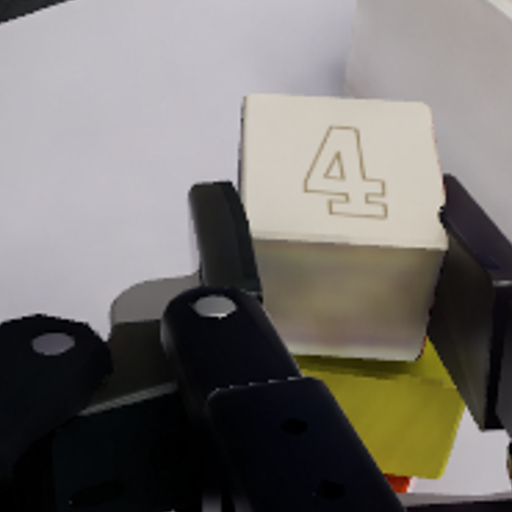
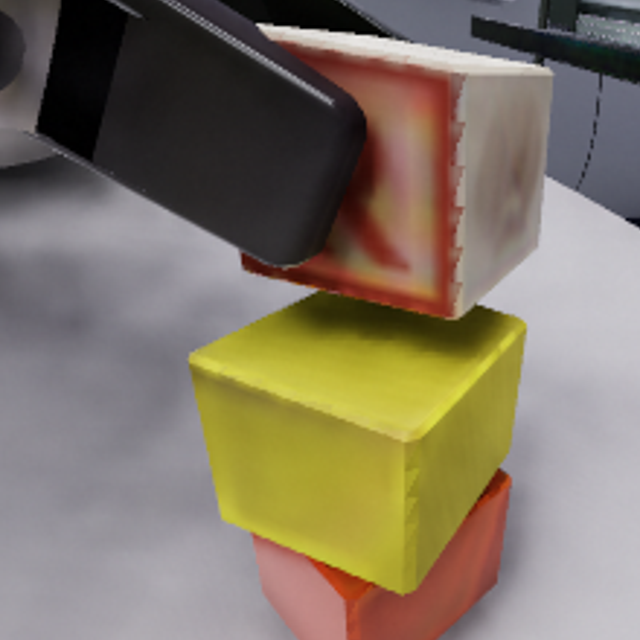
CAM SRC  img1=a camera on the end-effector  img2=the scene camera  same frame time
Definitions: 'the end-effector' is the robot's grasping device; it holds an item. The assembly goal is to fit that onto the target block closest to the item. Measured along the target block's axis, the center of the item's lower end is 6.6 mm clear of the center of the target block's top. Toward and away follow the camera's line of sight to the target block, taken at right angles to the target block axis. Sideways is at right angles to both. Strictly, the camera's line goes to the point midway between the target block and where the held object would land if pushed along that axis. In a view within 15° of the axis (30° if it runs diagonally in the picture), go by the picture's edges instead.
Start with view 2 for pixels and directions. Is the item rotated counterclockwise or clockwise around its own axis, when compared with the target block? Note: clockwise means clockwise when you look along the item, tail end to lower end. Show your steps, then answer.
Across its lower end, its midline runs from x=320, y=239 to x=507, y=280
Matched to the target block, that would run from x=325, y=237 to x=504, y=283
So it's rolled about 4° counterclockwise
=> Counterclockwise
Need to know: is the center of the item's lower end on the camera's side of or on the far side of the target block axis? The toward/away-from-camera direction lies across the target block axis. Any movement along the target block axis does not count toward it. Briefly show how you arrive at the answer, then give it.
View 2: lower end at x=412, y=259, target block at x=383, y=333
View 1: lower end at x=322, y=281, target block at x=377, y=301
Let g be the gap along the axis, d the offset away from view 2's camera, and s the offset to the right in view 2
s ≈ 3.7 mm
In view 2 it looks 10.7 mm out along the axis: 0.84 g + 0.54 d - 0.02 s = 10.7
In view 1 it looks 0.9 mm out along the axis: 0.65 g - 0.55 d + 0.53 s = 0.9
Solving: g = 6.6 mm, d = 9.7 mm
=> Far side
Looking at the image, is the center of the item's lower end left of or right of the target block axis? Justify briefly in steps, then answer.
Lower end at x=412, y=259, target block at x=383, y=333
Gap along the axis ≈ 6.6 mm
Pushed straight on, it lands at x=411, y=298
Its miss has a component of 27.7 px right
Scale that way ≈ 7.57 px/mm
Offset = 27.7 / 7.57 = 3.7 mm
=> Right
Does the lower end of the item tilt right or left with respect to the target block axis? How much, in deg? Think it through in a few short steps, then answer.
Lower end at x=412, y=259
20 mm back along its center line: x=408, y=119
If it were straight, that would be at x=414, y=121
The difference has a component of 5.9 px left
At about 8.34 px/mm, that's 5.9 / 8.34 = 0.7 mm
Its tail end leans asin(0.7 / 20) = 2° that way, so its lower end points right
=> Right, 2 deg
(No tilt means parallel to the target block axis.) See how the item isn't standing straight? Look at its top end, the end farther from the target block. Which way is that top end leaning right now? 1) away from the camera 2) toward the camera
1
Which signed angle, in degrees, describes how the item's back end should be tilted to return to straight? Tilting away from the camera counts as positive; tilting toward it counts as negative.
-2°
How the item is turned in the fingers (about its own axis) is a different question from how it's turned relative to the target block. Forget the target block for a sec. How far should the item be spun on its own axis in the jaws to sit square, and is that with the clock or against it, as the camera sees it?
7 degrees against the clock
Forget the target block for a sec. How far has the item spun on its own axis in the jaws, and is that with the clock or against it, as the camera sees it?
7 degrees with the clock
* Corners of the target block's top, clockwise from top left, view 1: x=293, y=225, x=461, y=245, x=475, y=389, x=283, y=364
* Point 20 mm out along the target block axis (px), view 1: x=395, y=220
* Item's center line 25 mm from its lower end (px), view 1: x=338, y=178
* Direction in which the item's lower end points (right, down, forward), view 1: [-0.01, 0.76, 0.65]
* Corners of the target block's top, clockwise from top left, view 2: x=175, y=353, x=363, y=265, x=533, y=318, x=415, y=440
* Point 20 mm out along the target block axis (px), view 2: x=381, y=190
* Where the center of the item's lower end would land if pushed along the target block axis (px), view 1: x=318, y=307
